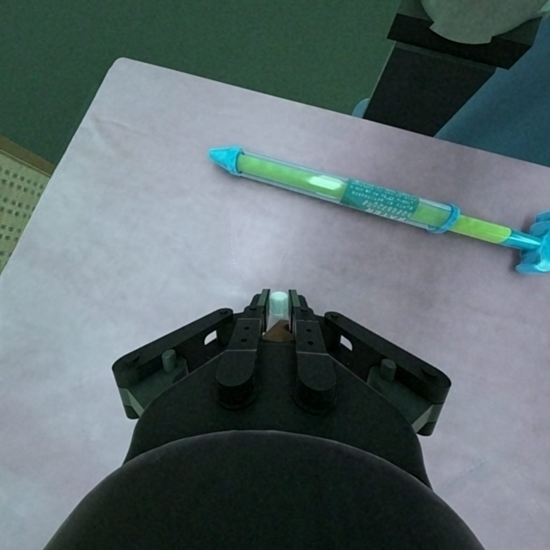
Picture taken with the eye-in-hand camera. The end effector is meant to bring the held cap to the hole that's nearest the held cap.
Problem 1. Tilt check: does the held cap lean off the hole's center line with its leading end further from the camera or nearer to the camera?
further
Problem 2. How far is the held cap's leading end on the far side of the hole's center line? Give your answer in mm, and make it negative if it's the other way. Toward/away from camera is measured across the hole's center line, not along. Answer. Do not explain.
-3
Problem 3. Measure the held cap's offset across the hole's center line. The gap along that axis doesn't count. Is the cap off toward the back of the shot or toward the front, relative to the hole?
Toward the front
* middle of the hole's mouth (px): (293, 327)
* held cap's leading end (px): (279, 312)
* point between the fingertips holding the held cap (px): (279, 302)
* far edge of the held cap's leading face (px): (279, 306)
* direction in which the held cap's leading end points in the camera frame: [0.03, 0.93, 0.36]
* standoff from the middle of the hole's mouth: 16 mm
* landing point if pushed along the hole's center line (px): (279, 329)
